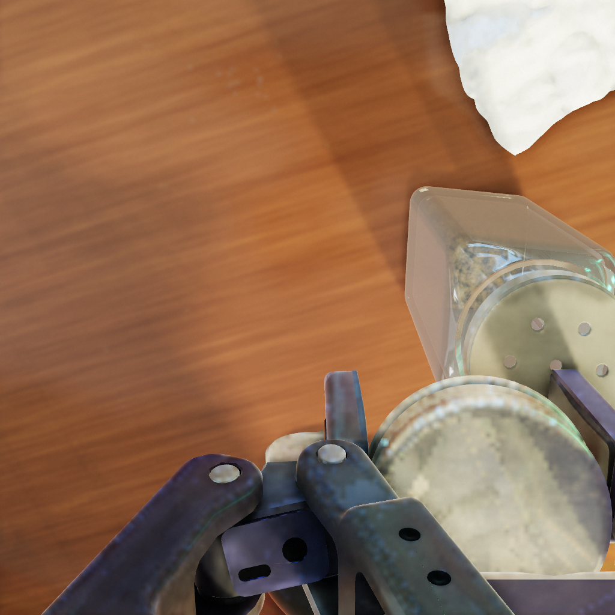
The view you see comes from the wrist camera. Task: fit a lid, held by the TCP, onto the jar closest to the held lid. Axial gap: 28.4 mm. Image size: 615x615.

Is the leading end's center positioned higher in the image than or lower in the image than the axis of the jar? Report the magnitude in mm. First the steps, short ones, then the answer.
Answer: Leading end at (478, 491), jar at (555, 367)
Gap along the axis ≈ 28.4 mm
Pushed straight on, it lands at (449, 426)
Its miss has a component of 58.7 px down in the image
Scale that way ≈ 4.01 px/mm
Offset = 58.7 / 4.01 = 14.6 mm
Final answer: 14.6 mm lower

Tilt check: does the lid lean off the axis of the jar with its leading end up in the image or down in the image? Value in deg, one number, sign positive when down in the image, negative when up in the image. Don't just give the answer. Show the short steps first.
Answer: Leading end at (478, 491)
10 mm back along its center line: (492, 515)
If it were straight, that would be at (492, 521)
The difference has a component of 5.5 px up in the image
At about 4.83 px/mm, that's 5.5 / 4.83 = 1.1 mm
Its back end leans asin(1.1 / 10) = 6° that way, so its leading end points down in the image
Final answer: +6
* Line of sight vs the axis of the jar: 29°
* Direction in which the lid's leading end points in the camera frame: [0.00, -0.18, 0.98]
